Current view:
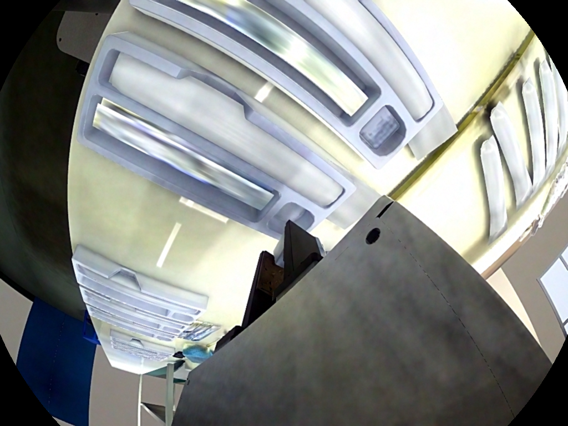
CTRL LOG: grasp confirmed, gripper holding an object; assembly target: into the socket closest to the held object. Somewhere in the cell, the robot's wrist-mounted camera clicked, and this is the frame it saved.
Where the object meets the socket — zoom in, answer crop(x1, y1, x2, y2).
crop(250, 170, 350, 270)
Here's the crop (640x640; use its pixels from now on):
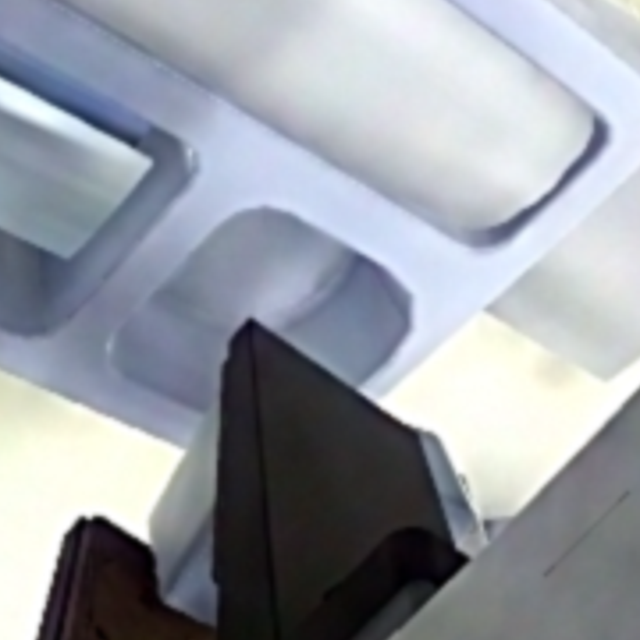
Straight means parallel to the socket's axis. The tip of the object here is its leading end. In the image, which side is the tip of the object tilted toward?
Left
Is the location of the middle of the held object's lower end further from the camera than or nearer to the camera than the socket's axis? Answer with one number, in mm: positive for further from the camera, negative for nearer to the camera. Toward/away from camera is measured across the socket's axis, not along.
-3
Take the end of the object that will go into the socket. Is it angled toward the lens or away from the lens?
Away from the lens
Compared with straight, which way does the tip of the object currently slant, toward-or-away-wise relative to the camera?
Away from the camera
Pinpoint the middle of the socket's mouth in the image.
[262, 331]
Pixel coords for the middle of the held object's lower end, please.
[293, 479]
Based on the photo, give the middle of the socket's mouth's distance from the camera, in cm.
20.0 cm
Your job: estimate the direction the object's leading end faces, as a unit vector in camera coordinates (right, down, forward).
[-0.14, -0.49, 0.86]
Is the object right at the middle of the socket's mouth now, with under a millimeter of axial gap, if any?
no
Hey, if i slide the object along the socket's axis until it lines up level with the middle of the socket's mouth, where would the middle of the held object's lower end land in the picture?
[256, 318]
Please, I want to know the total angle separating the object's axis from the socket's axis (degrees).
11 degrees
